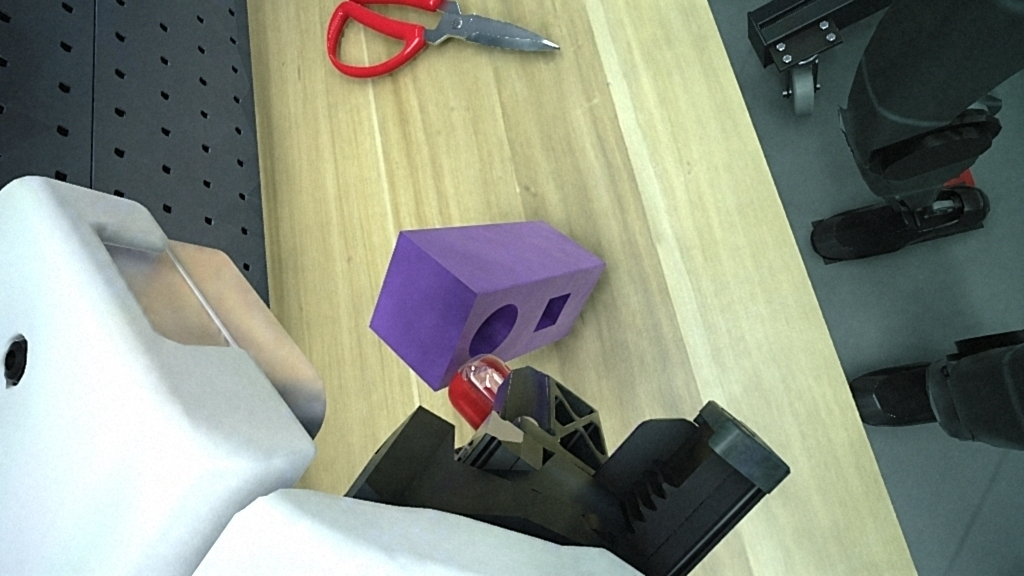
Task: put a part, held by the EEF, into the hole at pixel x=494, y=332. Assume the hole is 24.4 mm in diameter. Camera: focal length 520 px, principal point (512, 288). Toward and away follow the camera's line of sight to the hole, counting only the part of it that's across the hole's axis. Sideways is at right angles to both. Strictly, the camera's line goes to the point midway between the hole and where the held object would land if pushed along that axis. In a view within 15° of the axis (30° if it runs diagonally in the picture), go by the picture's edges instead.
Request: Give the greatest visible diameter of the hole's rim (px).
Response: 68 px

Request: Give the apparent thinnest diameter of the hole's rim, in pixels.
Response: 28 px

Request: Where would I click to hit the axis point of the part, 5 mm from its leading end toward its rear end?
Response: (476, 382)

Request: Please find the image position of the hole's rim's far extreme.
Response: (503, 341)

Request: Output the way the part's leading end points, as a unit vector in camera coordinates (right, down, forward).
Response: [-0.68, -0.60, 0.43]

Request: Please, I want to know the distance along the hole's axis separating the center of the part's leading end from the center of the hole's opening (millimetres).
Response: 4 mm

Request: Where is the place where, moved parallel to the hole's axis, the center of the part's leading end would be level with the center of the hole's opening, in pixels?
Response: (458, 364)

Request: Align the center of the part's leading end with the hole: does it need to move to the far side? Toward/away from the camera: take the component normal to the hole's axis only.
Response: yes

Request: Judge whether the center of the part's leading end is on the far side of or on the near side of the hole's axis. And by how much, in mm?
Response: near side, 5 mm

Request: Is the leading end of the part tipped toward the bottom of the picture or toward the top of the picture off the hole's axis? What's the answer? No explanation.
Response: up

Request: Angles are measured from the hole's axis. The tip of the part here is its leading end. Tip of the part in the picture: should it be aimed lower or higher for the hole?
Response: lower

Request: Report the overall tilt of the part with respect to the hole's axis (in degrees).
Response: 3 degrees
